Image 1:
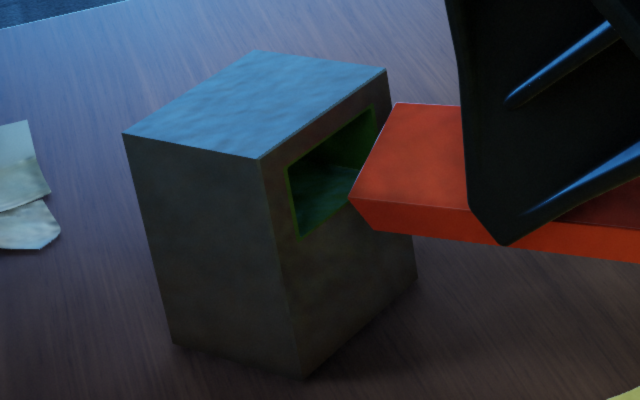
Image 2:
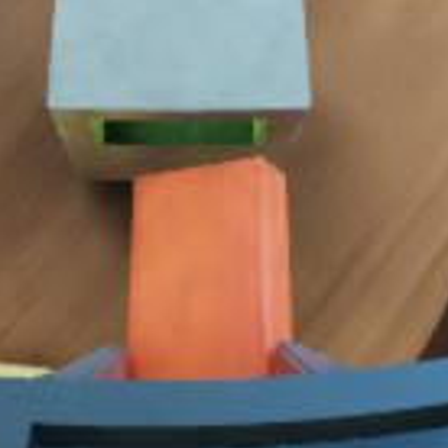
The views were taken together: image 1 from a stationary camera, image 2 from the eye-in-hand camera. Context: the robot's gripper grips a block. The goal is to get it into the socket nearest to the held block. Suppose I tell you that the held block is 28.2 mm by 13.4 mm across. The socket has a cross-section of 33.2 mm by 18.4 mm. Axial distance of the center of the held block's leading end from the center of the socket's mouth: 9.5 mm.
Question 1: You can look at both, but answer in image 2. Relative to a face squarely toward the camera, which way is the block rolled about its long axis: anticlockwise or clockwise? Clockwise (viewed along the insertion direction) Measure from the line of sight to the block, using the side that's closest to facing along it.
Anticlockwise
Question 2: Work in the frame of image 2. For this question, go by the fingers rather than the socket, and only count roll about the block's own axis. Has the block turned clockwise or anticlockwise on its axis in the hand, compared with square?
Anticlockwise
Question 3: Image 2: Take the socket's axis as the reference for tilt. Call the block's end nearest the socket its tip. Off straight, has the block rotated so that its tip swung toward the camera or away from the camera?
Away from the camera
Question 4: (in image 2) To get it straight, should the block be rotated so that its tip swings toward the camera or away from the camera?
Toward the camera
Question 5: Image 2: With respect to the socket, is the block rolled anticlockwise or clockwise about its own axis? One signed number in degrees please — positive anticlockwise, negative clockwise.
28
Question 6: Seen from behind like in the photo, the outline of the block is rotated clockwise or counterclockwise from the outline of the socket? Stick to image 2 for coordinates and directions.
counterclockwise
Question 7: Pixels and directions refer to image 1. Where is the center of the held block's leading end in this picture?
(384, 165)
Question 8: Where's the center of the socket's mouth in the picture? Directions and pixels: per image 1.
(336, 171)
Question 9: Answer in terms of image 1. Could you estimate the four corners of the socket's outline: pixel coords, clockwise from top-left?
(286, 168), (370, 107), (381, 174), (300, 238)
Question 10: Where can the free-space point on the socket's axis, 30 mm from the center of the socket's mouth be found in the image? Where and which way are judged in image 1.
(442, 192)
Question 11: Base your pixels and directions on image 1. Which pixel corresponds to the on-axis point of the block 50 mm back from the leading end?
(568, 182)
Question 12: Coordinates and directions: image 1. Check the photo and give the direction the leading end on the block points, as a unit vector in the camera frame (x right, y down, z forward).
[-0.76, -0.09, 0.64]
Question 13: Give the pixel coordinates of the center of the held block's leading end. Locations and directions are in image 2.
(209, 176)
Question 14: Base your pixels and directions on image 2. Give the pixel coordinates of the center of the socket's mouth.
(178, 133)
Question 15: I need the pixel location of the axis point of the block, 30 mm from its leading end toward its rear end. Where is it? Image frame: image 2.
(209, 317)
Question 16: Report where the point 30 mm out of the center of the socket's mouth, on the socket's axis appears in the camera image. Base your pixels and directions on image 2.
(177, 273)
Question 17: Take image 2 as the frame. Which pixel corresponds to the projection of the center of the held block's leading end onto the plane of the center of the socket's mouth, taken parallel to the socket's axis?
(209, 133)
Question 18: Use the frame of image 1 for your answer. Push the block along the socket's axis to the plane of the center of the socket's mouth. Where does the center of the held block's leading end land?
(351, 159)
